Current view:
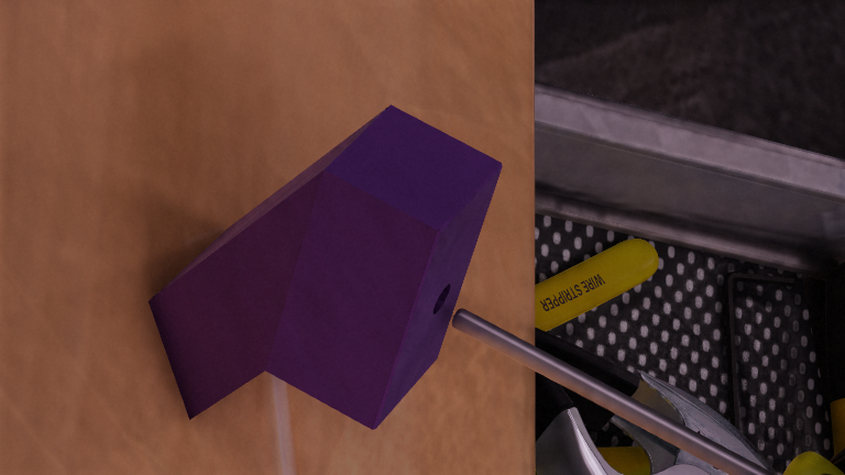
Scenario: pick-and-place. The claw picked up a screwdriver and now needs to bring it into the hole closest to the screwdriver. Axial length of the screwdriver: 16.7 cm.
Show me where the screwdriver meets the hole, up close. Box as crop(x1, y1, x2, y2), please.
crop(420, 240, 580, 400)
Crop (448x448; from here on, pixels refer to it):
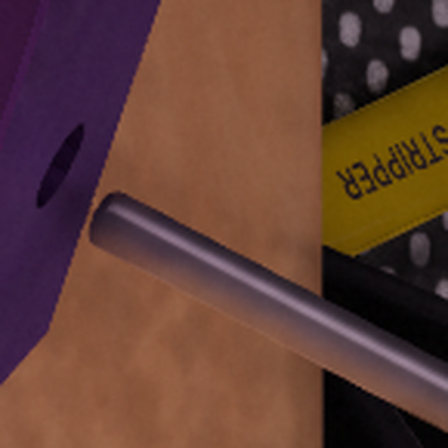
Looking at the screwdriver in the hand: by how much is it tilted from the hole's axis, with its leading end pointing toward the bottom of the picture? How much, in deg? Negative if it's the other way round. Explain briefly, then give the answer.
Leading end at [98, 213]
20 mm back along its center line: [325, 332]
If it were straight, that would be at [324, 334]
The difference has a component of 2.2 px toward the top of the picture
At about 13.07 px/mm, that's 2.2 / 13.07 = 0.2 mm
Its back end leans asin(0.2 / 20) = 1° that way, so its leading end points toward the bottom of the picture
Answer: 1
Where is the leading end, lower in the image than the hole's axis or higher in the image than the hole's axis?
Lower
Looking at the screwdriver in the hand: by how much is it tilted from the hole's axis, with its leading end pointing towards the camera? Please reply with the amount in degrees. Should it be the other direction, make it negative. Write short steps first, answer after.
Leading end at [98, 213]
20 mm back along its center line: [325, 332]
If it were straight, that would be at [324, 334]
The difference has a component of 1.1 px nearer to the camera
At about 2.2 px/mm, that's 1.1 / 2.2 = 0.5 mm
Its back end leans asin(0.5 / 20) = 1° that way, so its leading end points further from the camera
Answer: -1
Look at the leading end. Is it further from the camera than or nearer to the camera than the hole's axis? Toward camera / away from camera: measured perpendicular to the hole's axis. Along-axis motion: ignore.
Further
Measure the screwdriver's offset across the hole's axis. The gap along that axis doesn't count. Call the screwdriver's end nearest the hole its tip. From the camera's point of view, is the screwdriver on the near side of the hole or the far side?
The far side.
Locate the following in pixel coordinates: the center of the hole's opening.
[60, 166]
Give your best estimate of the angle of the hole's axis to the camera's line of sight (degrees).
78°
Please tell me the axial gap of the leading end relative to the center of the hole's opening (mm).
3.0 mm
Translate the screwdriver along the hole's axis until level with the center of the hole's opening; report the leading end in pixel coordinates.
[64, 195]
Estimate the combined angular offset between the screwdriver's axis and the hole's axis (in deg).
2°
